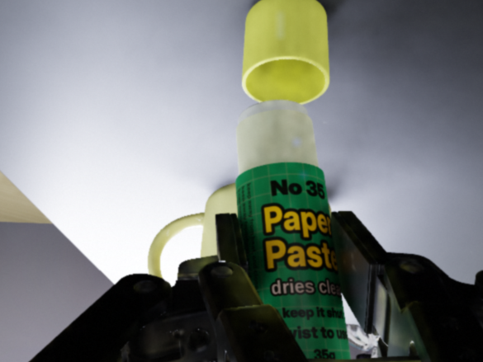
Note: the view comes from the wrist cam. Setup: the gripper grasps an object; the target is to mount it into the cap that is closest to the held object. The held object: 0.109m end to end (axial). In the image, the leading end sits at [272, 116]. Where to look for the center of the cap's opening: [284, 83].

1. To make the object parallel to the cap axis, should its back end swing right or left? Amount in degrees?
left, 6.3°
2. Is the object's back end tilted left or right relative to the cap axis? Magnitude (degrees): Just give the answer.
right, 6.3°
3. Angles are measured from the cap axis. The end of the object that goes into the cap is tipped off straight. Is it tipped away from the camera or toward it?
toward
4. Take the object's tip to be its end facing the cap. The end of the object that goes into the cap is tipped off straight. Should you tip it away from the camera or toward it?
away
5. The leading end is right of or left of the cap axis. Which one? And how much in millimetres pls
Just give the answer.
left, 4.3 mm
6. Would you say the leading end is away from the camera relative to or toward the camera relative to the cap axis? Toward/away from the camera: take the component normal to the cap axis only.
away
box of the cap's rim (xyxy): [245, 59, 325, 105]
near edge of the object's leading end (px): [272, 98]
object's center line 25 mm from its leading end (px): [279, 180]
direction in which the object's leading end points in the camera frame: [-0.02, -0.92, 0.40]
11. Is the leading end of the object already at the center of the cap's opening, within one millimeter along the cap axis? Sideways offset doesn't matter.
no
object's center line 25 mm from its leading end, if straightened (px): [271, 178]
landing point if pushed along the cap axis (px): [272, 95]
